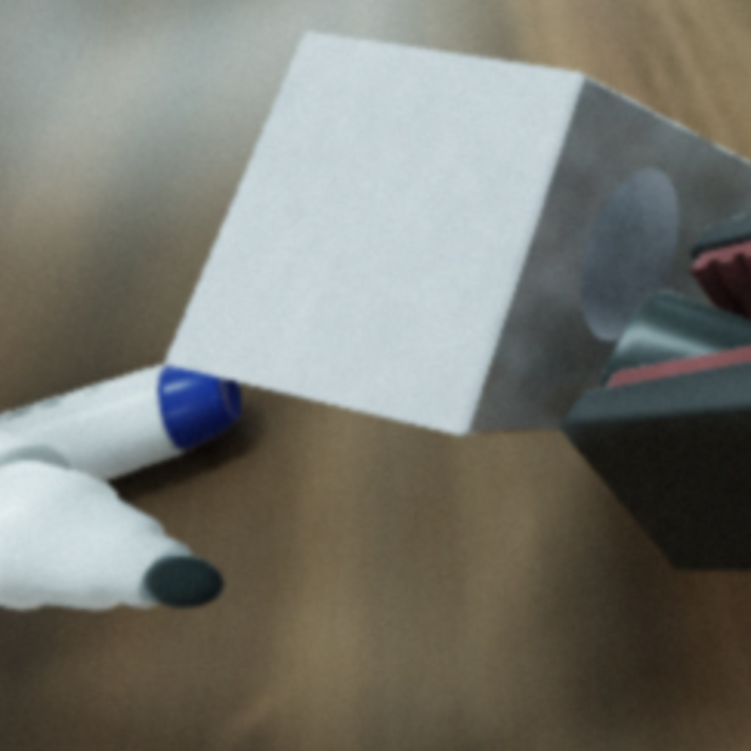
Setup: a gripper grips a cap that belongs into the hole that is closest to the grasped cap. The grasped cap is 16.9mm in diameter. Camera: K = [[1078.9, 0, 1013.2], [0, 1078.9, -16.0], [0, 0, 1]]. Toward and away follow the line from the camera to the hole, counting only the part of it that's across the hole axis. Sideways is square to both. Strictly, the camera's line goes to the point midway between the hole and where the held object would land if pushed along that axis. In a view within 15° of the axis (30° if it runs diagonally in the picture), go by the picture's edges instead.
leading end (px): (636, 360)
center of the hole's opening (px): (633, 253)
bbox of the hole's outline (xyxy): [580, 168, 678, 340]
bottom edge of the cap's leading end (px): (606, 435)
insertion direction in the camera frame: [-0.97, -0.11, 0.22]
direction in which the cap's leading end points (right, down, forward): [-0.96, -0.26, 0.14]
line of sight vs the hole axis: 61°
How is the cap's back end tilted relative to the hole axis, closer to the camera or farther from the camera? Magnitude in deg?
7° farther
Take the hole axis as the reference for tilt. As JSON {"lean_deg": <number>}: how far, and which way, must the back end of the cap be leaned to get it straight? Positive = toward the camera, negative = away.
{"lean_deg": 7}
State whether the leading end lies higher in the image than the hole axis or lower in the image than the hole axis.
lower
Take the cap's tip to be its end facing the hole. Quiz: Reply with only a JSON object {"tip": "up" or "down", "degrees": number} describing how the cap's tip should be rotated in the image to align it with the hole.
{"tip": "down", "degrees": 6}
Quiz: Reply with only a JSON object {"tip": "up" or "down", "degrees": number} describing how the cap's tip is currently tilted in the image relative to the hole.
{"tip": "up", "degrees": 6}
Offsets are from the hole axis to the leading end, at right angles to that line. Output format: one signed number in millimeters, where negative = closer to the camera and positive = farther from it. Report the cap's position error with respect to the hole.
-3.4
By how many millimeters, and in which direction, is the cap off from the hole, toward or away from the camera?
3.4 mm toward the camera
